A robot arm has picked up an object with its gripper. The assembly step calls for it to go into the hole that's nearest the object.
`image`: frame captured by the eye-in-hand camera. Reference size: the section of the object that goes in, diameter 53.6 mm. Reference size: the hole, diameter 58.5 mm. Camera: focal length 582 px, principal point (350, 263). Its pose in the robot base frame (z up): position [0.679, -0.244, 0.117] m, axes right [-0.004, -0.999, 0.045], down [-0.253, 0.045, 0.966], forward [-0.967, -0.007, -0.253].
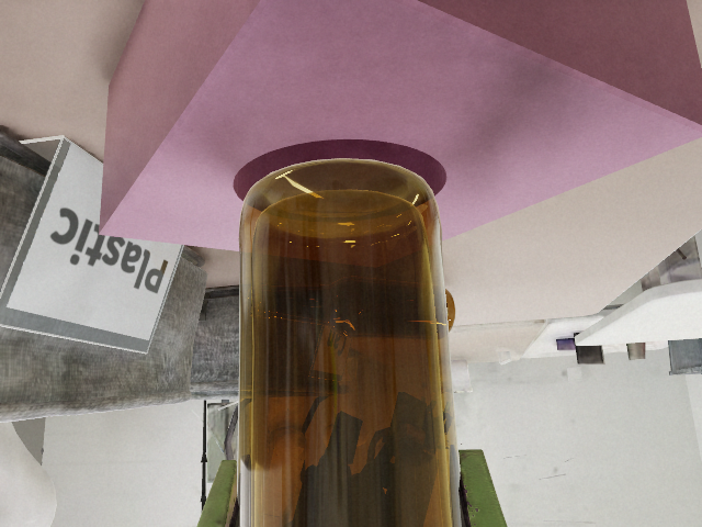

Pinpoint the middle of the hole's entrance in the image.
(340, 187)
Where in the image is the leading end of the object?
(338, 193)
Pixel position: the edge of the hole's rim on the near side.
(338, 139)
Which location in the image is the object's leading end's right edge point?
(427, 189)
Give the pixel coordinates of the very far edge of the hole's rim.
(341, 221)
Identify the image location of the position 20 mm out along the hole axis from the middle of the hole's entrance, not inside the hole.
(343, 257)
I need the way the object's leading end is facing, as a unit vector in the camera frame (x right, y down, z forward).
[-0.04, -0.96, 0.26]
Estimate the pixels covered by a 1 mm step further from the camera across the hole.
1.4
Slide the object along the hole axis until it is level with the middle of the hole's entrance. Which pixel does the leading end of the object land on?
(338, 184)
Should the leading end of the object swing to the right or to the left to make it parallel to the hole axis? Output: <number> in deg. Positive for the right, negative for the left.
0
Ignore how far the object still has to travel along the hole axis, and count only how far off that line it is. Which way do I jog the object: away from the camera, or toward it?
away
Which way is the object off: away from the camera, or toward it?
toward
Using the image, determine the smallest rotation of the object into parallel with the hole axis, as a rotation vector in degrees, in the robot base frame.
[0, 0, 0]
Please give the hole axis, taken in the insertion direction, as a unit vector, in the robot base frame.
[0.00, 0.00, -1.00]
